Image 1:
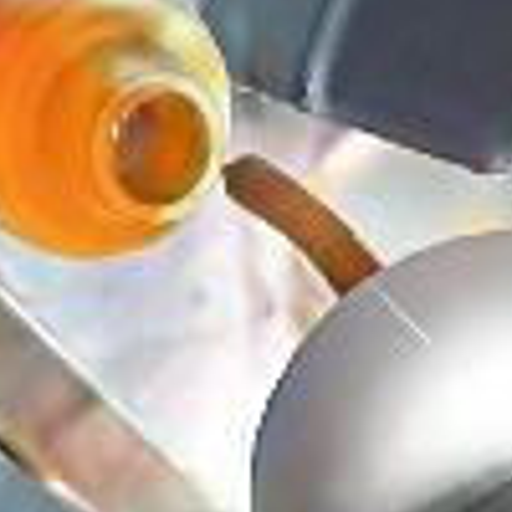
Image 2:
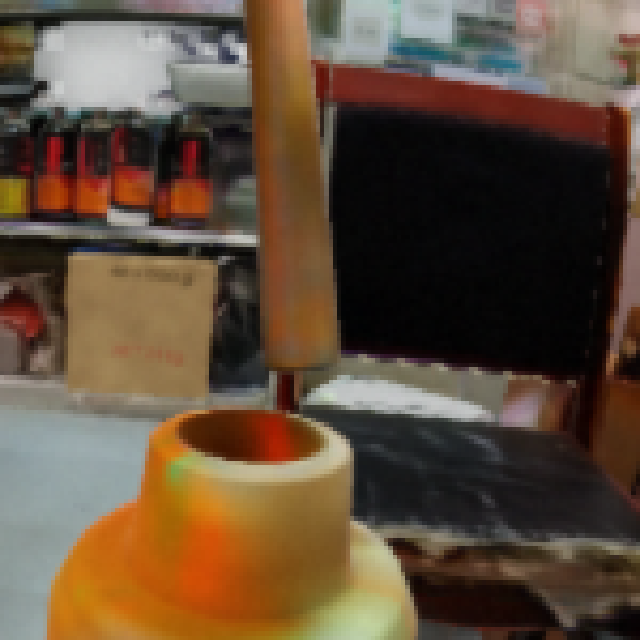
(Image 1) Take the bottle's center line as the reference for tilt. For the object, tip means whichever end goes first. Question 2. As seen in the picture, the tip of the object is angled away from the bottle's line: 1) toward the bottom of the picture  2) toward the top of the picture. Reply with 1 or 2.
2
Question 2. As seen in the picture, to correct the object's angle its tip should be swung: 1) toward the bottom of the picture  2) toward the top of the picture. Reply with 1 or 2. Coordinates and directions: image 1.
1
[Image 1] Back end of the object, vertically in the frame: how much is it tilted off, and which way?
6.7°, down
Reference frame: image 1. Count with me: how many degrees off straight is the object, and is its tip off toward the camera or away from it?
14.4 degrees, away from the camera.
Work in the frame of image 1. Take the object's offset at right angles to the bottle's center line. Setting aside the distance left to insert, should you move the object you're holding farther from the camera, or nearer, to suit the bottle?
Nearer
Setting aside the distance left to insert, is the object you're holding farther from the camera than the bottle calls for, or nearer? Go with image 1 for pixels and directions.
Farther
